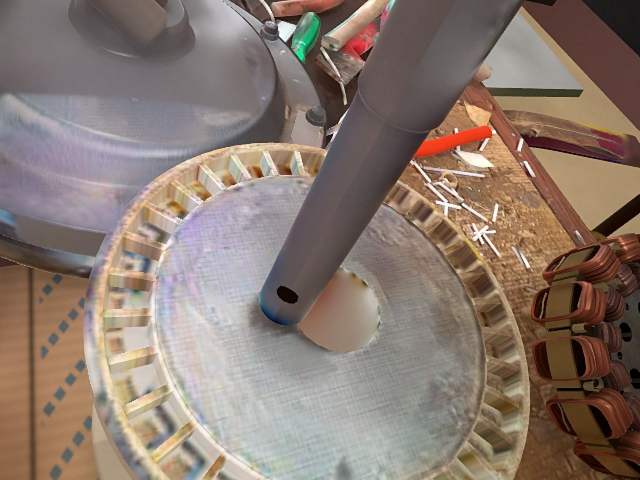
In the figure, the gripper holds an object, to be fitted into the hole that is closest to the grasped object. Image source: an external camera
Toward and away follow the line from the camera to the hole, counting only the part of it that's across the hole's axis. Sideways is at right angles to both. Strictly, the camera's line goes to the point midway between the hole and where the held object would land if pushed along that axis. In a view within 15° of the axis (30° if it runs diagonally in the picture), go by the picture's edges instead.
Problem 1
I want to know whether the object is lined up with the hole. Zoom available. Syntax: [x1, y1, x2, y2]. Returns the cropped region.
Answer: [180, 90, 570, 480]
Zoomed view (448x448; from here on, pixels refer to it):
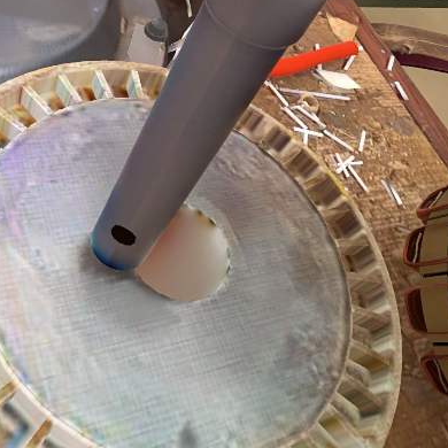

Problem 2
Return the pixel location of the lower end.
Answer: (119, 244)

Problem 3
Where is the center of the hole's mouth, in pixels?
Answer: (179, 247)

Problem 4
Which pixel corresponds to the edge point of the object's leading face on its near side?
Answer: (103, 265)

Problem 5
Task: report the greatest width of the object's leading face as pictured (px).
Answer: 60 px

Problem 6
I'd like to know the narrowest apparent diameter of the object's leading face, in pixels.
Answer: 50 px

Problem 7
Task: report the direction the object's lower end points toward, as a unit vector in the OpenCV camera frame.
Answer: [-0.33, 0.58, 0.75]

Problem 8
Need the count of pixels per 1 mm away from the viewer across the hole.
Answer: 3.3

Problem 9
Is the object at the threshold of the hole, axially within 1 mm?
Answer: yes

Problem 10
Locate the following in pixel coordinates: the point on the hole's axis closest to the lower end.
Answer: (179, 247)

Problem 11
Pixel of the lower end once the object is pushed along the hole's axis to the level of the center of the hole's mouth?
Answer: (119, 244)

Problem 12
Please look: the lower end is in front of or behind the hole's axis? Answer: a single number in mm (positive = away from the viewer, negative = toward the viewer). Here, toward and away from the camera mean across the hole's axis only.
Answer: -9.2

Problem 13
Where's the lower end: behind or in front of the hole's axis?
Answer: in front
